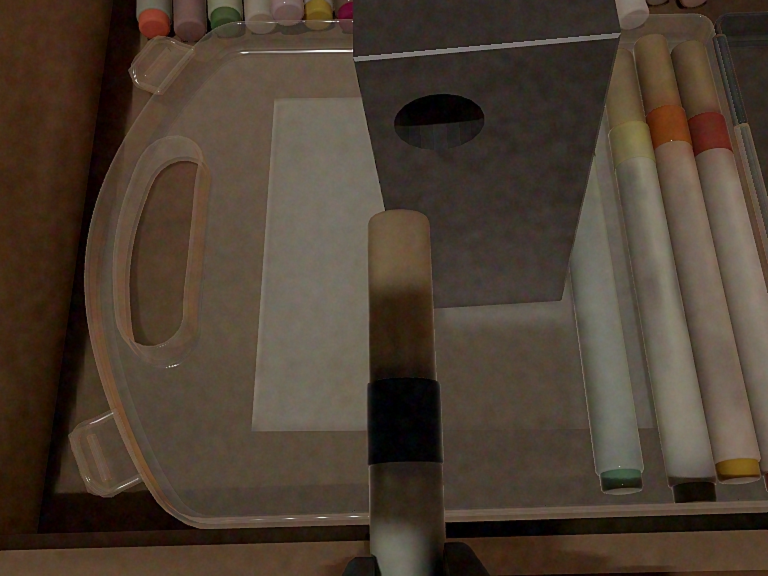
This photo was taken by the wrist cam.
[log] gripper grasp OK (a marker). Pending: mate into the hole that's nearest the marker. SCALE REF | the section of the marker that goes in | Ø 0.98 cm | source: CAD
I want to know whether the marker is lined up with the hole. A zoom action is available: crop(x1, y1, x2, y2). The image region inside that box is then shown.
crop(120, 50, 560, 490)
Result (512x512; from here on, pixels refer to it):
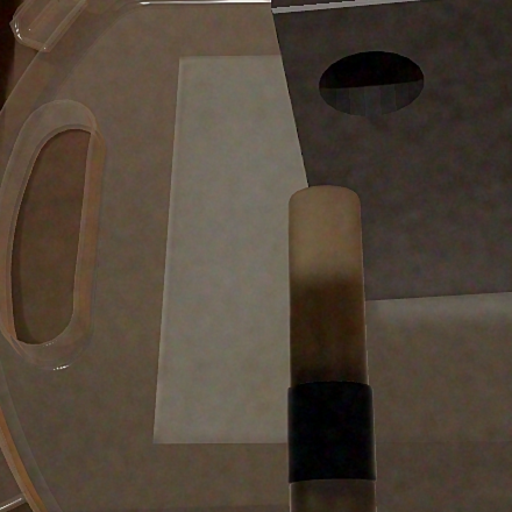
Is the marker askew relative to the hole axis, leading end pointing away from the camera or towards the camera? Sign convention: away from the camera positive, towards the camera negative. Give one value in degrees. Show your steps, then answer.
Leading end at (323, 196)
30 mm back along its center line: (330, 418)
If it were straight, that would be at (330, 410)
The difference has a component of 9.3 px away from the camera
At about 2.41 px/mm, that's 9.3 / 2.41 = 3.9 mm
Its back end leans asin(3.9 / 30) = 7° that way, so its leading end points towards the camera
Answer: -7
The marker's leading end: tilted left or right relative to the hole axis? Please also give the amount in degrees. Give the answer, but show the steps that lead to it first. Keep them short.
Leading end at (323, 196)
30 mm back along its center line: (330, 418)
If it were straight, that would be at (330, 410)
The difference has a component of 1.5 px left
At about 8.1 px/mm, that's 1.5 / 8.1 = 0.2 mm
Its back end leans asin(0.2 / 30) = 0° that way
Answer: 0 degrees
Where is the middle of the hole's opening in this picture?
(371, 85)
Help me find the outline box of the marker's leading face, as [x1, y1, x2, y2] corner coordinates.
[287, 182, 359, 210]
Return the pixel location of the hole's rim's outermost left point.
(318, 88)
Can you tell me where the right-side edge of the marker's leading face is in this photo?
(360, 195)
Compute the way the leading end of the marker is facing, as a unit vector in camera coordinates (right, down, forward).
[-0.02, -0.95, 0.31]
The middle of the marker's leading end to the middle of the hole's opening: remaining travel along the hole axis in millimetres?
18.3 mm
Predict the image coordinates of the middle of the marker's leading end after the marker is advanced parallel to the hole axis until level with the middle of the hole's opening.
(320, 86)
